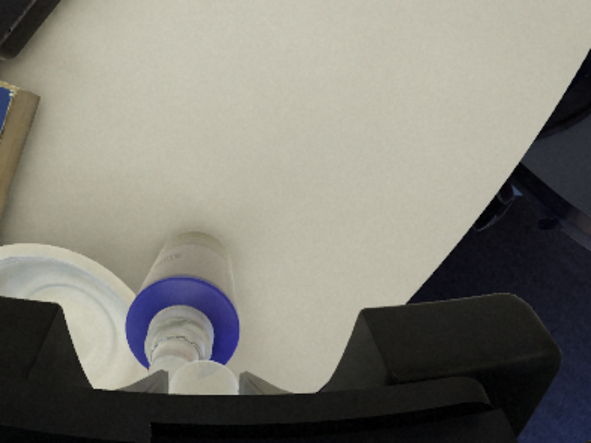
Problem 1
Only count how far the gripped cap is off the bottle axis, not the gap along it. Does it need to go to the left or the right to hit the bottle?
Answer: left
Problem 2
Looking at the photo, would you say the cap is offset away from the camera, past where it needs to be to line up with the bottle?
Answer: No
